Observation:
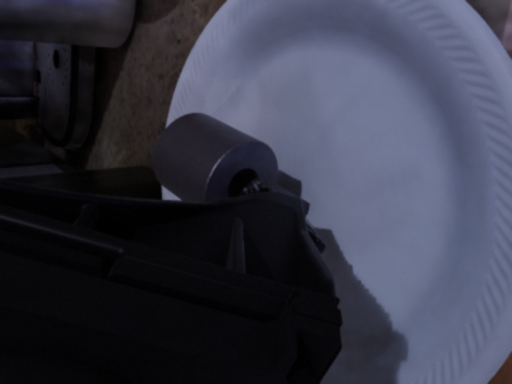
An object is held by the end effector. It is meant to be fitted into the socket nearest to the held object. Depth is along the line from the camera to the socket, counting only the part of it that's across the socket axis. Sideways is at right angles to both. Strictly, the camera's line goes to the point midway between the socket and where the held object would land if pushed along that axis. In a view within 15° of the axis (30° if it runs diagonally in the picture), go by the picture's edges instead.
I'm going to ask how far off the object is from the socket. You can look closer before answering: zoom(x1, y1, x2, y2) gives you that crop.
zoom(200, 140, 300, 240)
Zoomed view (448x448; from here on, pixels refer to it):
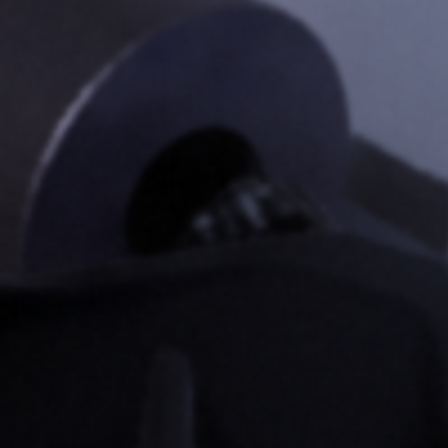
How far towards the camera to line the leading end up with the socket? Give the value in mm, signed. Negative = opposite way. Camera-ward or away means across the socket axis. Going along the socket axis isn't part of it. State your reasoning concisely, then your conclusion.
Leading end at (237, 235), socket at (196, 208)
Gap along the axis ≈ 6.1 mm
Pushed straight in, it lands at (194, 210)
Its miss has a component of 0.4 px closer to the camera
Scale that way ≈ 7.12 px/mm
Offset = 0.4 / 7.12 = 0.1 mm
So: -0.1
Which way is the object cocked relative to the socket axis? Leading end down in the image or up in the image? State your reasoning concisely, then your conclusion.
Leading end at (237, 235)
10 mm back along its center line: (298, 303)
If it were straight, that would be at (310, 280)
The difference has a component of 25.8 px down in the image
At about 11.28 px/mm, that's 25.8 / 11.28 = 2.3 mm
Its rear end leans asin(2.3 / 10) = 13° that way, so its leading end points up in the image
So: Up
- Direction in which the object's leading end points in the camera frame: [-0.55, -0.60, 0.58]
